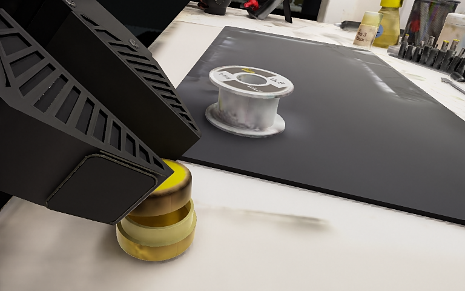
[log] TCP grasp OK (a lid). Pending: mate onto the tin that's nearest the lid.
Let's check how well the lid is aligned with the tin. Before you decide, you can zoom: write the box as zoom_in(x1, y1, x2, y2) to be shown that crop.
zoom_in(60, 100, 220, 260)
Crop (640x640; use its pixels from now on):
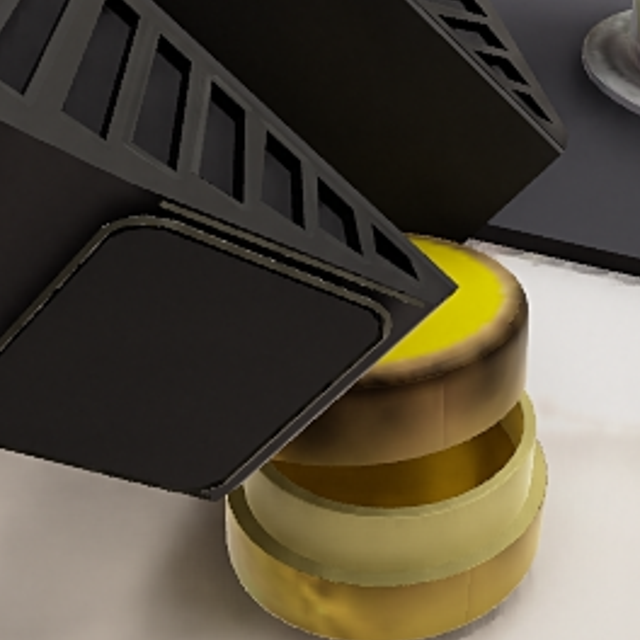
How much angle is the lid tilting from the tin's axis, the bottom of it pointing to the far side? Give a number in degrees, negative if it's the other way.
-7
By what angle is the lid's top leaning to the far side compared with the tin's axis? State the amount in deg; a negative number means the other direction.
7
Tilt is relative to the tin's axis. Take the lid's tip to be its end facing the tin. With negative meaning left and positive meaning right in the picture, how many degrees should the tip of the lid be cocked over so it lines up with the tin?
-3°
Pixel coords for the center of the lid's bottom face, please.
(362, 372)
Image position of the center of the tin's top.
(393, 416)
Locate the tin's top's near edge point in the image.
(391, 518)
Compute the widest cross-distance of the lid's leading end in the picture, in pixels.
338
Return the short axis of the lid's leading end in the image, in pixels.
166
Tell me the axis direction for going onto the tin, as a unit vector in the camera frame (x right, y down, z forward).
[-0.15, 0.87, 0.47]
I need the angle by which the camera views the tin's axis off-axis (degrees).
51
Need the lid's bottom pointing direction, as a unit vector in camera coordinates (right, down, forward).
[-0.07, 0.93, 0.37]
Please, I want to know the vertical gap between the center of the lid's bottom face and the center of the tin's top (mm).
5
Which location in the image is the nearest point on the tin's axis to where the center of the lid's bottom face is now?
(395, 373)
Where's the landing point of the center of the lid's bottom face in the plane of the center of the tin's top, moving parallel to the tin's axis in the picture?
(360, 415)
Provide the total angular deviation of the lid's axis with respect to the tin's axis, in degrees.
8
